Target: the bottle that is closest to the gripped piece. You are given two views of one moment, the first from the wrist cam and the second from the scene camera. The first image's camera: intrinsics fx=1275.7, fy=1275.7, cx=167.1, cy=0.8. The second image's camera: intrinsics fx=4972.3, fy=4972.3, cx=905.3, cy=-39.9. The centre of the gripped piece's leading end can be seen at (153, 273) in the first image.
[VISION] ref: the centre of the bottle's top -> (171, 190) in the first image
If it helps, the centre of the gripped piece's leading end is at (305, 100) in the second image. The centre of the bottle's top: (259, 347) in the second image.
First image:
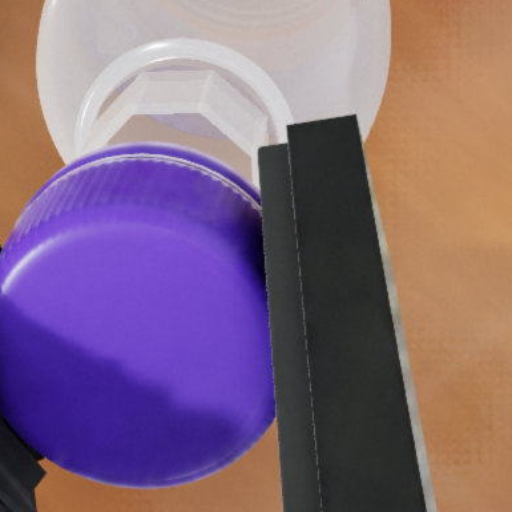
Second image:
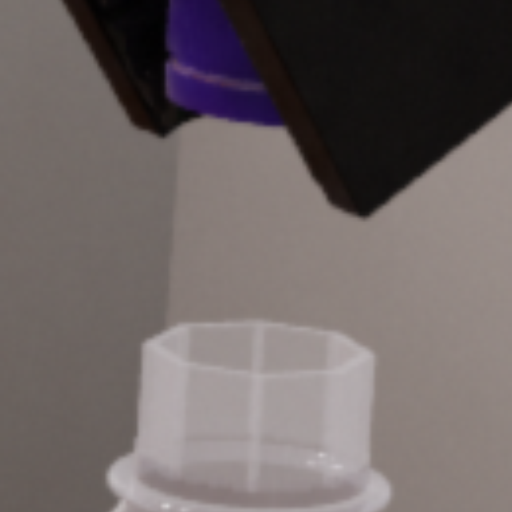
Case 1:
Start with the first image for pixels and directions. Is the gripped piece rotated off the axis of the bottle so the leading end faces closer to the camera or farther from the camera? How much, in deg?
1 degree closer

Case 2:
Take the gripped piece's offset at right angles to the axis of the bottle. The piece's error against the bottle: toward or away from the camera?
Toward

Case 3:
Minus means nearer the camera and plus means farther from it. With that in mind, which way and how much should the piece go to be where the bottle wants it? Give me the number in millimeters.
+2.8 mm
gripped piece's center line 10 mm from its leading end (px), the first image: (140, 321)
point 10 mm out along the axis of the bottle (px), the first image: (161, 224)
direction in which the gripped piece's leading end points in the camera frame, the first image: [0.12, -0.27, 0.96]
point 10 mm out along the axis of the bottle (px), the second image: (266, 257)
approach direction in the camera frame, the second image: [-0.09, 0.98, 0.16]
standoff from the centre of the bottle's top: 27.6 mm
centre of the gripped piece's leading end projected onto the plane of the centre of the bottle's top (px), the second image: (285, 349)
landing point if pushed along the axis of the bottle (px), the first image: (181, 171)
